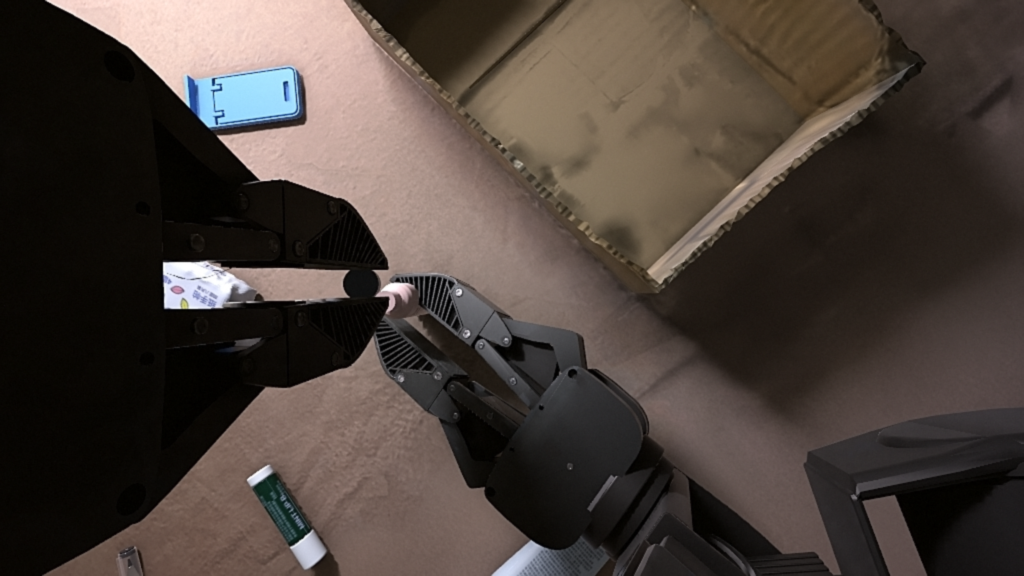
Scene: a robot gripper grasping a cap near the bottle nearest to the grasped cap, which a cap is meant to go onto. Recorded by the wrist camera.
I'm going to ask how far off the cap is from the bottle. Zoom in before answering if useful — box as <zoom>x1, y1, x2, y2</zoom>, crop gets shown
<zoom>330, 230, 430, 330</zoom>
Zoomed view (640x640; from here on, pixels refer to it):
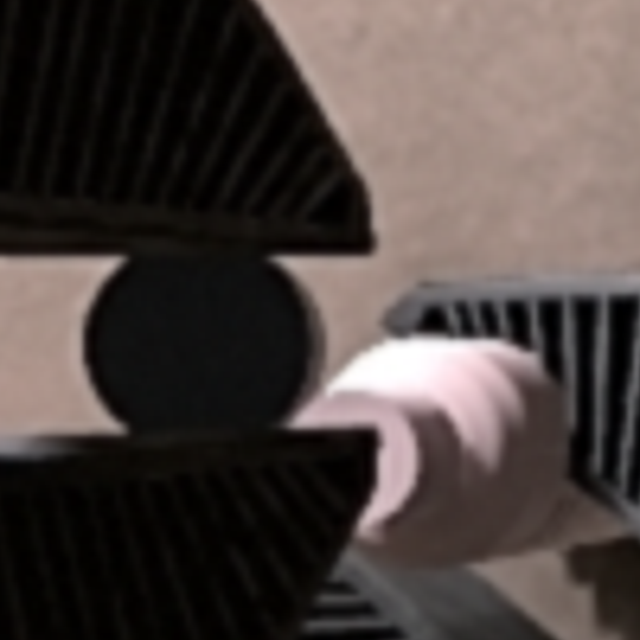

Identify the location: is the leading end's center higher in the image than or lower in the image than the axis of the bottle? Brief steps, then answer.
Leading end at [221, 346], bottle at [350, 458]
Gap along the axis ≈ 21.1 mm
Pushed straight on, it lands at [331, 350]
Its miss has a component of 108.3 px up in the image
Scale that way ≈ 12.12 px/mm
Offset = 108.3 / 12.12 = 8.9 mm
Final answer: higher

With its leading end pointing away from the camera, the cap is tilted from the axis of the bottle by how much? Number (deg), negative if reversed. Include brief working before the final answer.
Leading end at [221, 346]
10 mm back along its center line: [205, 345]
If it were straight, that would be at [161, 344]
The difference has a component of 40.5 px closer to the camera
At about 13.57 px/mm, that's 40.5 / 13.57 = 3.0 mm
Its rear end leans asin(3.0 / 10) = 17° that way, so its leading end points farther from the camera
Final answer: +17
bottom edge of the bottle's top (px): [350, 529]
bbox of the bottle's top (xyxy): [282, 388, 417, 527]
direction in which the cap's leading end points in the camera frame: [-0.22, 0.00, 0.98]
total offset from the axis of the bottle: 9.0 mm
